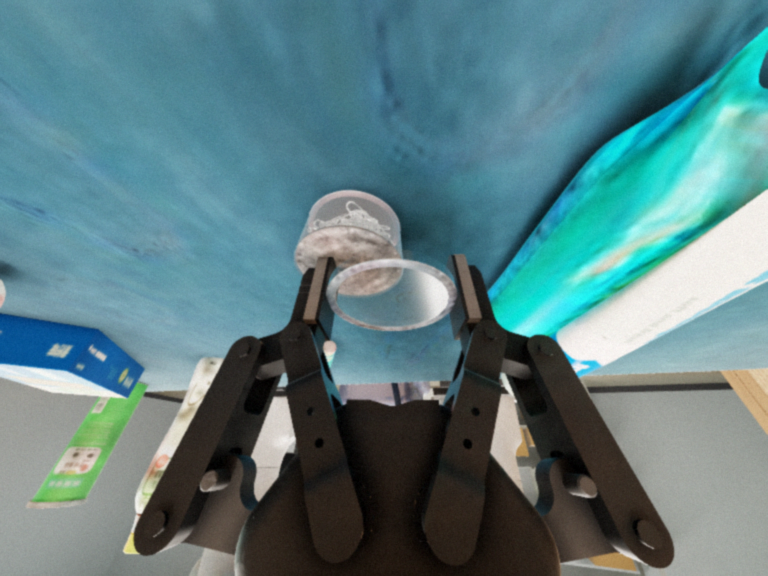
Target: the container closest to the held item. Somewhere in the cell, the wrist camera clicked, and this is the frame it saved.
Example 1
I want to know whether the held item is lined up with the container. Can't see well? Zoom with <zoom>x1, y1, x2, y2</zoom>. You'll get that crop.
<zoom>280, 120, 610, 450</zoom>
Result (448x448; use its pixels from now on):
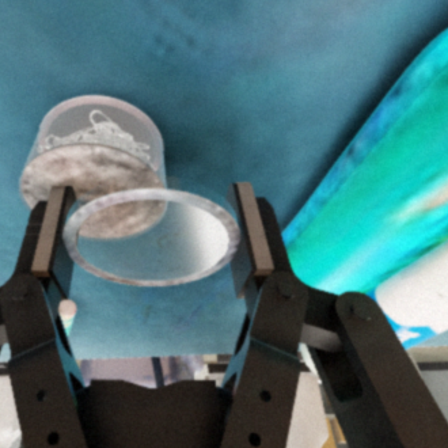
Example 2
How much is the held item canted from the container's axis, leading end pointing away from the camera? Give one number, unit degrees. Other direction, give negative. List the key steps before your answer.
Leading end at (150, 234)
10 mm back along its center line: (150, 258)
If it were straight, that would be at (150, 259)
The difference has a component of 0.2 px toward the camera
At about 1.46 px/mm, that's 0.2 / 1.46 = 0.1 mm
Its rear end leans asin(0.1 / 10) = 1° that way, so its leading end points away from the camera
Answer: 1
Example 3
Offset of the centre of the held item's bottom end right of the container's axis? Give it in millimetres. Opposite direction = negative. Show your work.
Leading end at (150, 234), container at (94, 199)
Gap along the axis ≈ 18.3 mm
Pushed straight on, it lands at (151, 195)
Its miss has a component of 56.2 px right
Scale that way ≈ 2.53 px/mm
Offset = 56.2 / 2.53 = 22.2 mm
Answer: 22.2
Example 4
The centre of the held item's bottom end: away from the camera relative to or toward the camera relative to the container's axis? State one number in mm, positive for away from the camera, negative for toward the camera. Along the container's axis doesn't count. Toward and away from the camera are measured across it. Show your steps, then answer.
Leading end at (150, 234), container at (94, 199)
Gap along the axis ≈ 18.3 mm
Pushed straight on, it lands at (151, 195)
Its miss has a component of 9.0 px toward the camera
Scale that way ≈ 1.61 px/mm
Offset = 9.0 / 1.61 = 5.6 mm
Answer: -5.6
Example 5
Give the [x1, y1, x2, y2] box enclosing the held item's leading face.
[66, 175, 237, 273]
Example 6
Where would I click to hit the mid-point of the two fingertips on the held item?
(150, 203)
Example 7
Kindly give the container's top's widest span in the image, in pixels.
150
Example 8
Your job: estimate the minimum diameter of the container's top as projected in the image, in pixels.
94
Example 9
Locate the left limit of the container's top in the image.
(20, 193)
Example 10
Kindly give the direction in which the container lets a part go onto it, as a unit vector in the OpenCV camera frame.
[0.03, -0.82, 0.57]
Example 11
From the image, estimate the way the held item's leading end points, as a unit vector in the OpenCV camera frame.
[0.02, -0.82, 0.58]
